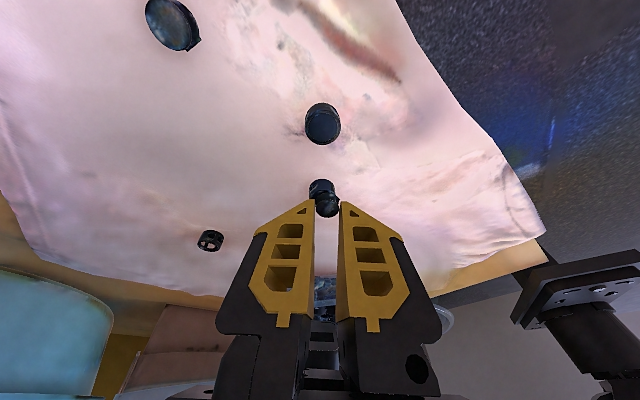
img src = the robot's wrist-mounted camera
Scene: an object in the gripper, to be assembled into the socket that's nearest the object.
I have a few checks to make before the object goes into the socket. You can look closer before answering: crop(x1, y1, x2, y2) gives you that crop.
crop(280, 150, 380, 250)
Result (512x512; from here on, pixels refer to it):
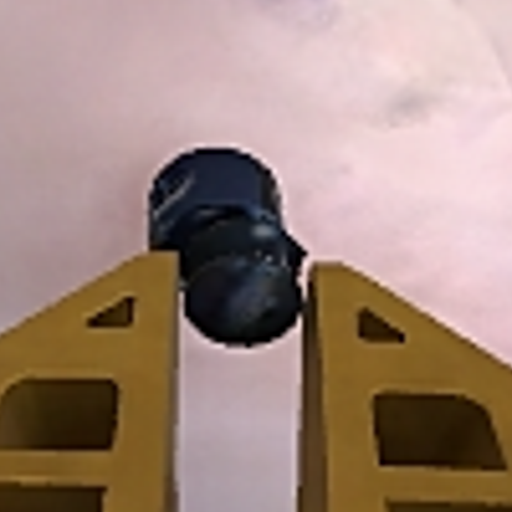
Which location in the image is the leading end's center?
(243, 261)
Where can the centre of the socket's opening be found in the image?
(217, 252)
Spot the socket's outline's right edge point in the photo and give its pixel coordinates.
(274, 248)
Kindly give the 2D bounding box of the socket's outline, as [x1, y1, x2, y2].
[160, 210, 273, 292]
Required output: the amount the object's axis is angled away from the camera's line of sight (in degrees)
41°
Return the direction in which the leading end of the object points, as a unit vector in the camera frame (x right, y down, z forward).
[0.03, -0.66, 0.75]
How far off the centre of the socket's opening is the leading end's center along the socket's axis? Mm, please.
3.2 mm
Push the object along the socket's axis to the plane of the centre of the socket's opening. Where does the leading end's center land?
(241, 242)
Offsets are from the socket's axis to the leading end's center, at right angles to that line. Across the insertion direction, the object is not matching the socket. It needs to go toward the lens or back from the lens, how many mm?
Back from the lens, 1.4 mm.
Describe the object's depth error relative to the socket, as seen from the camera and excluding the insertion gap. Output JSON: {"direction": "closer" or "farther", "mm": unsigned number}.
{"direction": "closer", "mm": 1.4}
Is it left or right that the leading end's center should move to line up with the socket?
Left
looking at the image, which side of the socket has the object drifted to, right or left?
right
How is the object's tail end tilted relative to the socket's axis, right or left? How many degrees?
Left, 3°
